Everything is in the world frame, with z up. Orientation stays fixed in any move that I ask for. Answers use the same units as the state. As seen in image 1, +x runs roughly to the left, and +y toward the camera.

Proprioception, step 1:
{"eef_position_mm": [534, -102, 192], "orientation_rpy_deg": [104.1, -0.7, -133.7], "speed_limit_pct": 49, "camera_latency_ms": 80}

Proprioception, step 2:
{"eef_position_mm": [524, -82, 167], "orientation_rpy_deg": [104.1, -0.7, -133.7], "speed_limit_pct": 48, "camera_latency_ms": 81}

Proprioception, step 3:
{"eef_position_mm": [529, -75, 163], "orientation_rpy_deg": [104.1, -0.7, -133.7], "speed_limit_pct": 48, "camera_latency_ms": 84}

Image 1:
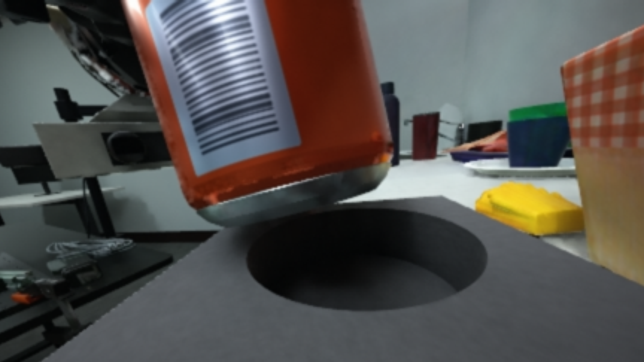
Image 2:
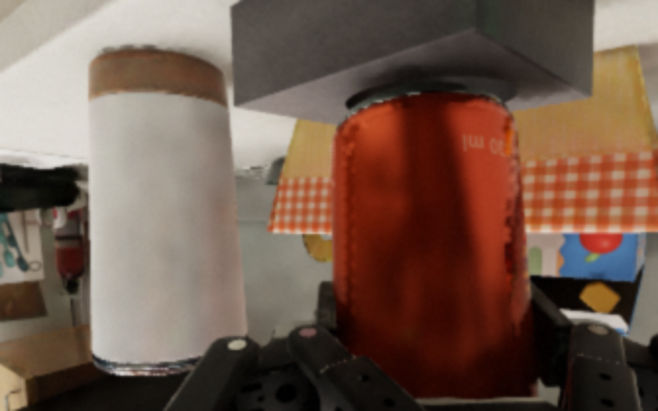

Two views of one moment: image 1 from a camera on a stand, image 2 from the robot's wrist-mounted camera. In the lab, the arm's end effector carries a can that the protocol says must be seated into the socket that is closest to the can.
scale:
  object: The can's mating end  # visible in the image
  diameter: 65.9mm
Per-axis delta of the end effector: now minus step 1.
[-5, 27, -29]

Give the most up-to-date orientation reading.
[104.1, -0.7, -133.7]
